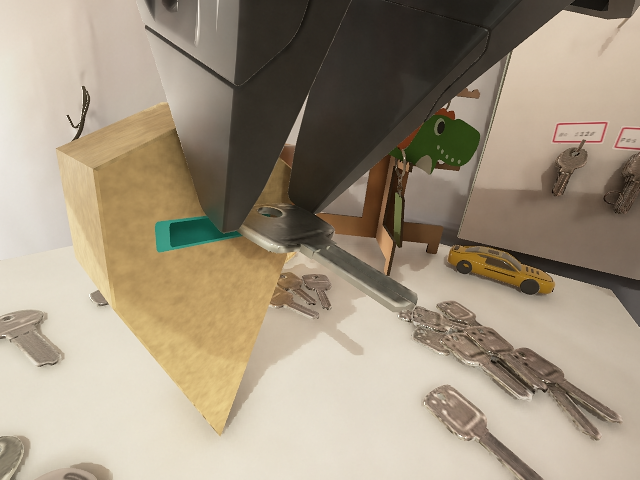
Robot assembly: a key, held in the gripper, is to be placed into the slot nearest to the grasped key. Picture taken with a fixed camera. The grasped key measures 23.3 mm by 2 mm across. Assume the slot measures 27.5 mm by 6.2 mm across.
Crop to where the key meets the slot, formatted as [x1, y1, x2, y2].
[110, 40, 500, 430]
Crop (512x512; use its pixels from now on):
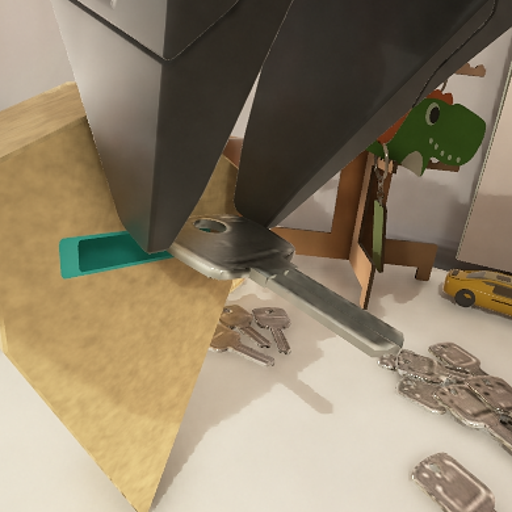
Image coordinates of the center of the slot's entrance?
(147, 245)
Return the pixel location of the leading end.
(193, 219)
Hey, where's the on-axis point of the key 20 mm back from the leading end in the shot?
(262, 263)
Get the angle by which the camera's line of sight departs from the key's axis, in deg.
44
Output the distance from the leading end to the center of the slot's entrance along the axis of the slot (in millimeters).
7.0
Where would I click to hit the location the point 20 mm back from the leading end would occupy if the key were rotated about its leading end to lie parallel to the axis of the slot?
(265, 247)
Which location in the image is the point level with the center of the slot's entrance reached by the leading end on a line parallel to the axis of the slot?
(172, 212)
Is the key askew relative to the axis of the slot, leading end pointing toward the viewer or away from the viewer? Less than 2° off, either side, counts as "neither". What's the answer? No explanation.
toward
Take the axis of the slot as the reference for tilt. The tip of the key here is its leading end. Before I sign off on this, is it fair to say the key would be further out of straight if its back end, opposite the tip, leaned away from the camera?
Yes
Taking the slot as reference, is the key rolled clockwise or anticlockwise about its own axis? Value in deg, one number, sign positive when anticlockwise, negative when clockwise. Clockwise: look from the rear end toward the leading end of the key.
1
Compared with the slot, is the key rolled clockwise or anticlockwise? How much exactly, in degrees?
1° anticlockwise
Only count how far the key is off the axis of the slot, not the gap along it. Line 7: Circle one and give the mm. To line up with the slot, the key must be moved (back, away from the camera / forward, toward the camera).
Forward, toward the camera, 2.3 mm
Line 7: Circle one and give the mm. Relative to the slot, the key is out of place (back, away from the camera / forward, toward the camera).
Back, away from the camera, 2.3 mm
